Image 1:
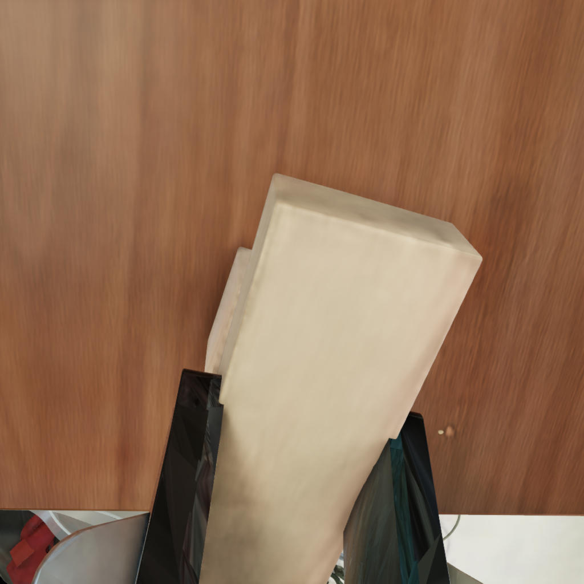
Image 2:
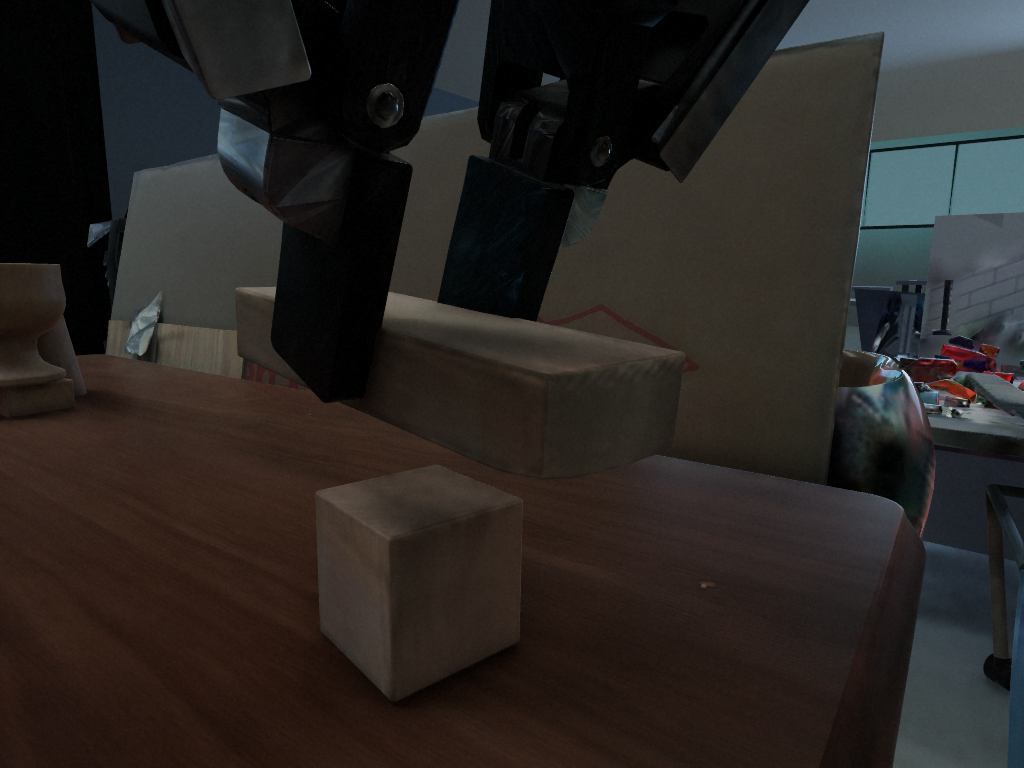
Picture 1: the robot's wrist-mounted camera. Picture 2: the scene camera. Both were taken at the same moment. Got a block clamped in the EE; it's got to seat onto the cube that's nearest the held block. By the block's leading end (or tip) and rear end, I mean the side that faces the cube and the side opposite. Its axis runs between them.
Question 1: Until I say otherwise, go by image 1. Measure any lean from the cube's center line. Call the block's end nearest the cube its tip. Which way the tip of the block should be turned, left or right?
It should be turned to the left.
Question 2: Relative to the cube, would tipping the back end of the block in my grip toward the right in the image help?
Yes
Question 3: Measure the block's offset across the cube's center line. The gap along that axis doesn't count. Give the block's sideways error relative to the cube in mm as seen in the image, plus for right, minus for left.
-0.6 mm
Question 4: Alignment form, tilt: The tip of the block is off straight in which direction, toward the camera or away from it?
The tip is off straight by 4.3° toward the camera.
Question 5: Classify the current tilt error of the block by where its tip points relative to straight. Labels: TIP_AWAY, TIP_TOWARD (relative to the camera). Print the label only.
TIP_TOWARD
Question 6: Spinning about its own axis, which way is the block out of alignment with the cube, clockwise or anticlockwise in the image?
It's out anticlockwise.
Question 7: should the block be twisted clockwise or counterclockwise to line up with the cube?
clockwise
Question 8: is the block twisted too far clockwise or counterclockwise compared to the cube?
counterclockwise
